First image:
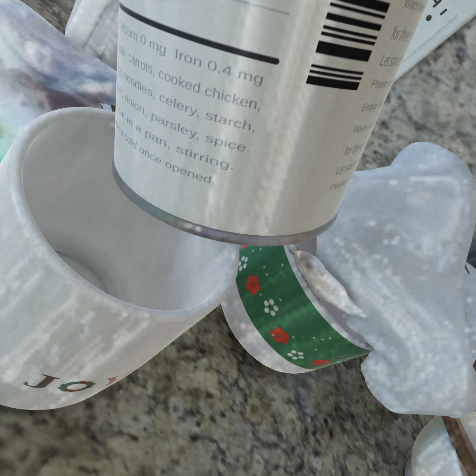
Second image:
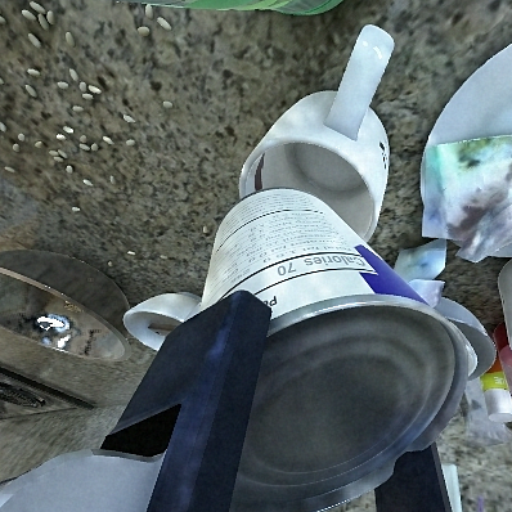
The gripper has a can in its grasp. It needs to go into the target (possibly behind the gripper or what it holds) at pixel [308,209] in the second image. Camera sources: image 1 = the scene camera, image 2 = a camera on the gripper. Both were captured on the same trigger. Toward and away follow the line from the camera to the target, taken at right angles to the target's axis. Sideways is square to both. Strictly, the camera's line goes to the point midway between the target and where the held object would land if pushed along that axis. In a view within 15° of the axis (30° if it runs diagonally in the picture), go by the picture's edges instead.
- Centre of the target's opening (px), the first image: (148, 203)
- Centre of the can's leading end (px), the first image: (229, 177)
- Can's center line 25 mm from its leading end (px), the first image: (246, 102)
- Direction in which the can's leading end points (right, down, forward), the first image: [-0.21, 0.79, 0.57]
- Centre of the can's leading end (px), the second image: (284, 251)
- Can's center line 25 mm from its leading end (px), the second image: (290, 270)
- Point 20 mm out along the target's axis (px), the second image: (299, 228)
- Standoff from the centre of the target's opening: 28 mm
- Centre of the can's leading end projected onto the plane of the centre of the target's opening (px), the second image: (297, 224)
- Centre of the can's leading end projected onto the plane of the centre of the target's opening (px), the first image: (181, 221)
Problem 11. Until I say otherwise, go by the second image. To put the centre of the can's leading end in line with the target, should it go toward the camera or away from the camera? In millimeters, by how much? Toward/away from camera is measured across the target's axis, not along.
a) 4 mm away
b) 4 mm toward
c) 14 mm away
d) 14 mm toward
d
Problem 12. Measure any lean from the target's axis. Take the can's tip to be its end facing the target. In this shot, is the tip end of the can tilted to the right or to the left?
It's tilted to the left.
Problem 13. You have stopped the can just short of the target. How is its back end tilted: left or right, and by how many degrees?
Right, 16°
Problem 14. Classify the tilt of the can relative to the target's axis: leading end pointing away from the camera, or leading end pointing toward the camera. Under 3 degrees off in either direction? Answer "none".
Away
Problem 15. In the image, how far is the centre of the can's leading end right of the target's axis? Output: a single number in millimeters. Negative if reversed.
-2
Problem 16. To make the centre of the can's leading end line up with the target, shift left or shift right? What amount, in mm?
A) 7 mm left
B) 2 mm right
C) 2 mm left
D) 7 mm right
B
